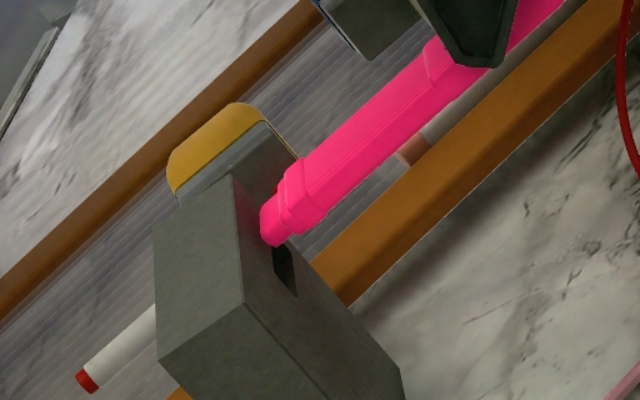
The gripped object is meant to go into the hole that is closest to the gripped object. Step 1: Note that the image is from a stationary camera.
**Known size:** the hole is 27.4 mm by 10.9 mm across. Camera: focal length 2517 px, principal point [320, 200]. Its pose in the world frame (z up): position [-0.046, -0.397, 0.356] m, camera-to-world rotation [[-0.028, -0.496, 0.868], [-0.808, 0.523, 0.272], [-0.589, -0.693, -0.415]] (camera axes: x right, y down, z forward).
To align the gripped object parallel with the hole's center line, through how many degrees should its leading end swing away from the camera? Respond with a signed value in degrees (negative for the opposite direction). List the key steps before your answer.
If it were straight, the gripped object would be seen about 76° from end-on
It's seen about 74° from end-on
Its rear end leans 76 - 74 = 2° toward the camera, so its leading end points away from the camera
=> -2
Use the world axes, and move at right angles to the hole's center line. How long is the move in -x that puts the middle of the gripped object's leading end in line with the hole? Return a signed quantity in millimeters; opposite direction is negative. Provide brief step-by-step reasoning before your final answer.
Move down in the image ≈ 9.9 mm, along [-0.43, -0.03, -0.90]
Move away from the camera ≈ 1.2 mm, along [0.90, 0.05, -0.43]
x: 9.9 × -0.43 + 1.2 × 0.9 = -3.2 mm
=> 3.2
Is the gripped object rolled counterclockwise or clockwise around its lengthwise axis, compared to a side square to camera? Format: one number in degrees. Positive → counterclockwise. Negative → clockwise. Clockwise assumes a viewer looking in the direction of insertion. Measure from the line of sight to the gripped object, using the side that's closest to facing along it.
19
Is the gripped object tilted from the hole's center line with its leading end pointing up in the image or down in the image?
Down
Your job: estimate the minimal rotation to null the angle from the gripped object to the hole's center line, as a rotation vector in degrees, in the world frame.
[7, 0, -1]
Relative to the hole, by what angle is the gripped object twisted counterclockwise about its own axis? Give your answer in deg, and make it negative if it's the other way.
-4
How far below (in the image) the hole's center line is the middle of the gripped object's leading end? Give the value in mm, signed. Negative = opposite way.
-9.9
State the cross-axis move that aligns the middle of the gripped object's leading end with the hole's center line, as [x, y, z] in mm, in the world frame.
[-3.2, -0.2, -9.5]
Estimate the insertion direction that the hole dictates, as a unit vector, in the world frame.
[-0.06, 1.00, 0.00]
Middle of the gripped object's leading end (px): [265, 231]
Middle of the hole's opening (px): [282, 262]
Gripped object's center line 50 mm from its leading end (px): [396, 113]
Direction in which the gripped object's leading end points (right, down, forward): [-0.72, 0.64, 0.26]
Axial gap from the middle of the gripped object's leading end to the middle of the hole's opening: 1.1 mm
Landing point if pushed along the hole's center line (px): [261, 233]
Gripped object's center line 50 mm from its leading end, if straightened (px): [411, 130]
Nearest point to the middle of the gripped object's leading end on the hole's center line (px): [286, 260]
